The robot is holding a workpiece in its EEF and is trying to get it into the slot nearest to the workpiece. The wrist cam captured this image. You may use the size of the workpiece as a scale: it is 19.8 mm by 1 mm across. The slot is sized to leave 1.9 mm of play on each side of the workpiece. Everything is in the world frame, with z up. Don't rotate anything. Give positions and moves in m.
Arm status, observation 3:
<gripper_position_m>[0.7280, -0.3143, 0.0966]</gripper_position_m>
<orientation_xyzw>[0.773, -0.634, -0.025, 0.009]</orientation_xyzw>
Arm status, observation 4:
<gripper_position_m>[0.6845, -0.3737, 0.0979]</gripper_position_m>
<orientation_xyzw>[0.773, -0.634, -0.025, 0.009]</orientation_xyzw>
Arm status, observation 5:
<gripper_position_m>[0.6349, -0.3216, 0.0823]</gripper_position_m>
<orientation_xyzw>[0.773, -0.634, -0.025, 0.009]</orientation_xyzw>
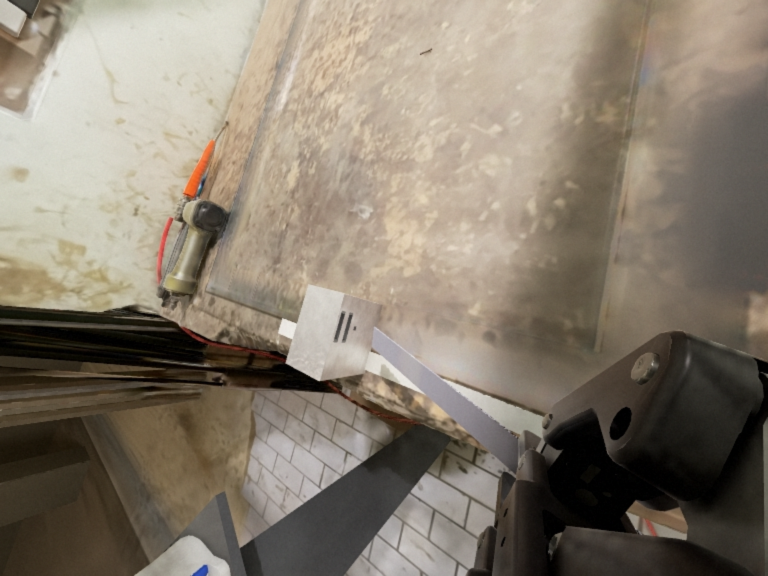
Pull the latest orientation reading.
[0.773, -0.634, -0.025, 0.009]

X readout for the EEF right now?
0.6349 m

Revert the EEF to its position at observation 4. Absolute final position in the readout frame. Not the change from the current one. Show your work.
Now at [0.6349, -0.3216, 0.0823]
Move by [0.0496, -0.0521, 0.0156]
x: 0.6349 + 0.0496 = 0.6845
y: -0.3216 - 0.0521 = -0.3737
z: 0.0823 + 0.0156 = 0.0979
Final answer: [0.6845, -0.3737, 0.0979]
